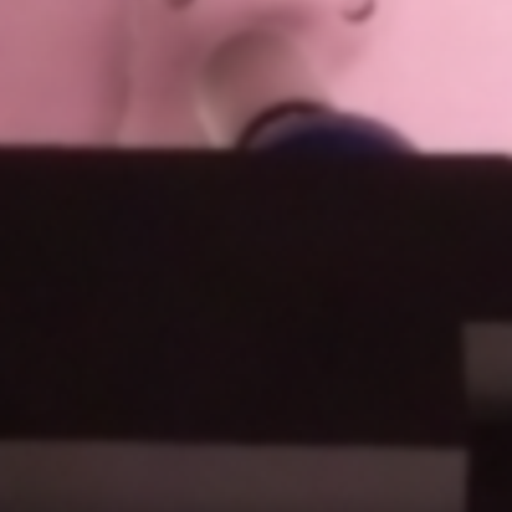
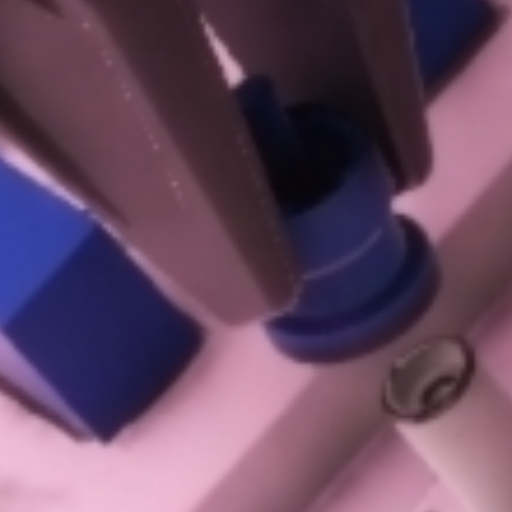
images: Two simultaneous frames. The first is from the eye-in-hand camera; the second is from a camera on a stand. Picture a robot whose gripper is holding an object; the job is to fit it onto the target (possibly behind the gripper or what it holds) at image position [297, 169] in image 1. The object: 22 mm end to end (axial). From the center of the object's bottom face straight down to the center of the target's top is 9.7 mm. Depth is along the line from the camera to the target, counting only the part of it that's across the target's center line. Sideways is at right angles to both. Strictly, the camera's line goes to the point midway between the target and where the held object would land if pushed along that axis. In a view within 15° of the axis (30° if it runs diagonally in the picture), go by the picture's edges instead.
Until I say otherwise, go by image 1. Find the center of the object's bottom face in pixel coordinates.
(331, 232)

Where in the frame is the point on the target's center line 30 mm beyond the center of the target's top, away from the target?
(404, 377)

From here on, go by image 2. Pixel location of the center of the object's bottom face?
(355, 303)

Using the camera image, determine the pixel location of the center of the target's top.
(425, 376)

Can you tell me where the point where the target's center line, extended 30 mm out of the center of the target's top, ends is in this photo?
(217, 138)

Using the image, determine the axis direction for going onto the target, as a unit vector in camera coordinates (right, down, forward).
[0.52, 0.59, 0.62]

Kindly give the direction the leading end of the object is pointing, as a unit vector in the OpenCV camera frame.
[0.36, 0.71, 0.61]

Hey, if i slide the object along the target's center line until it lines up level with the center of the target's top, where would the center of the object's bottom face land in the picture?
(421, 378)

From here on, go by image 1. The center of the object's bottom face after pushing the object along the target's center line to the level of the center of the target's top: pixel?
(301, 173)

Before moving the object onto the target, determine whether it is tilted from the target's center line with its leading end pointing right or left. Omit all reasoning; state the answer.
right

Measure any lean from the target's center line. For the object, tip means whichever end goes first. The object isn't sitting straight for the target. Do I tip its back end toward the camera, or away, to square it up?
Away

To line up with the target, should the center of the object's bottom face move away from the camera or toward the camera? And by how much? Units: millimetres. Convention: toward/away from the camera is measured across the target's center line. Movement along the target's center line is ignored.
toward, 0.3 mm

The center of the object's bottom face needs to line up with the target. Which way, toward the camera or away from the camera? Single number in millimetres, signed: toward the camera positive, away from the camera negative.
+0.3
